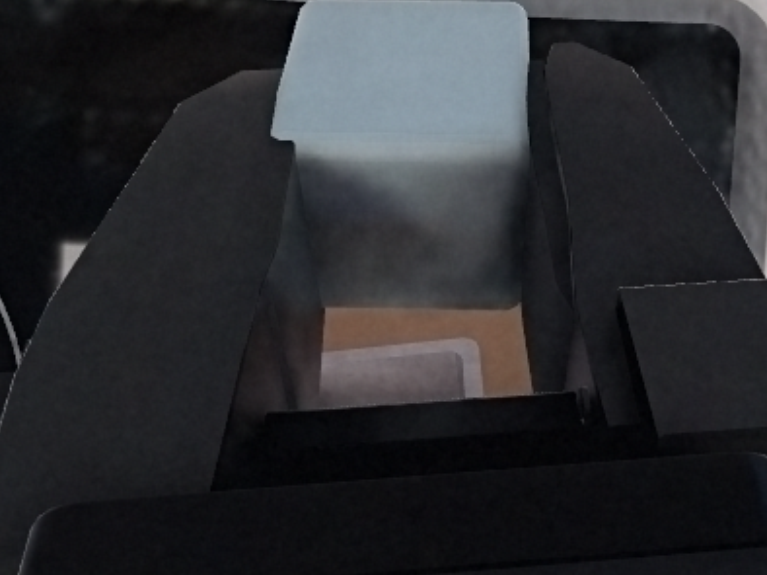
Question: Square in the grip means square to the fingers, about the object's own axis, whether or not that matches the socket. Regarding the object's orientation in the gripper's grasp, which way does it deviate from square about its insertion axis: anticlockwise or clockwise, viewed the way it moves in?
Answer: Clockwise
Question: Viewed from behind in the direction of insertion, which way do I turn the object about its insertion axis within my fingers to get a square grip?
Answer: Anticlockwise
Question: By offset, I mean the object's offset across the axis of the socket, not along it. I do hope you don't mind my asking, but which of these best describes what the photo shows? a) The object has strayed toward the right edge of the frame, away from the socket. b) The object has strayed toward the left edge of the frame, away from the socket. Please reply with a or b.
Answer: a
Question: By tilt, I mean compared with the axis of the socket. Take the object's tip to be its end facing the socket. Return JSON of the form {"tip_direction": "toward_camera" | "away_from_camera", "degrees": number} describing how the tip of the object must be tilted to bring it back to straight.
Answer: {"tip_direction": "toward_camera", "degrees": 12.3}
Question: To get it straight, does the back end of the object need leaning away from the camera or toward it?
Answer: Away from the camera
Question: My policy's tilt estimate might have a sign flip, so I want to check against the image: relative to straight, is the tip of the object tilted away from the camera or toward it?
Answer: The tip is tilted away from the camera.
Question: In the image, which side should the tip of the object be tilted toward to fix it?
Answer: Right
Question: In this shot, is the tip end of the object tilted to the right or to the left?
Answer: It's tilted to the left.
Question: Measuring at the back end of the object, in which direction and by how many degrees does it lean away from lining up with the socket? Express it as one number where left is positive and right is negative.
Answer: -2.3°
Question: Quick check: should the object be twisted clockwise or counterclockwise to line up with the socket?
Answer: counterclockwise
